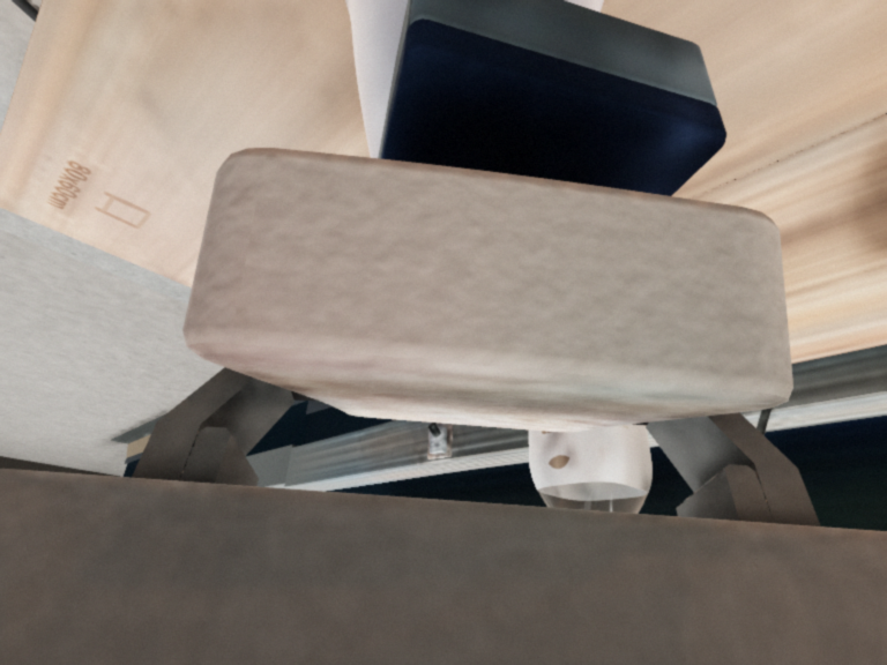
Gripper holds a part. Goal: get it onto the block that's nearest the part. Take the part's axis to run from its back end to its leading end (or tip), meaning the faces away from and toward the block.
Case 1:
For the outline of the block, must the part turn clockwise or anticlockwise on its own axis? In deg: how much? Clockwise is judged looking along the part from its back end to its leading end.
14° clockwise

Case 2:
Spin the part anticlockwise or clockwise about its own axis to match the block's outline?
clockwise

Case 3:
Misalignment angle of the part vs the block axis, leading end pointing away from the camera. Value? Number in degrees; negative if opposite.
-14

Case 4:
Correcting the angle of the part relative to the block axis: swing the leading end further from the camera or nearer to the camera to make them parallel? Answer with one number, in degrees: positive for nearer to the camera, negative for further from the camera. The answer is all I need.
-14

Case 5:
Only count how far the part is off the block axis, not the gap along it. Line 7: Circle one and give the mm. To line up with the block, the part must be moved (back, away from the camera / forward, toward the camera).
Back, away from the camera, 17.5 mm

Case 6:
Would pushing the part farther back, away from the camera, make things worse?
No
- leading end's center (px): [481, 301]
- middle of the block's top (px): [464, 284]
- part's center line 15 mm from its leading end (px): [477, 365]
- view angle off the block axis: 57°
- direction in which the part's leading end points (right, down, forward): [0.08, -0.97, 0.23]
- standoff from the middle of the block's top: 15.9 mm
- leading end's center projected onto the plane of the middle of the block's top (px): [482, 246]
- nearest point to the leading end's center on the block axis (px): [462, 335]
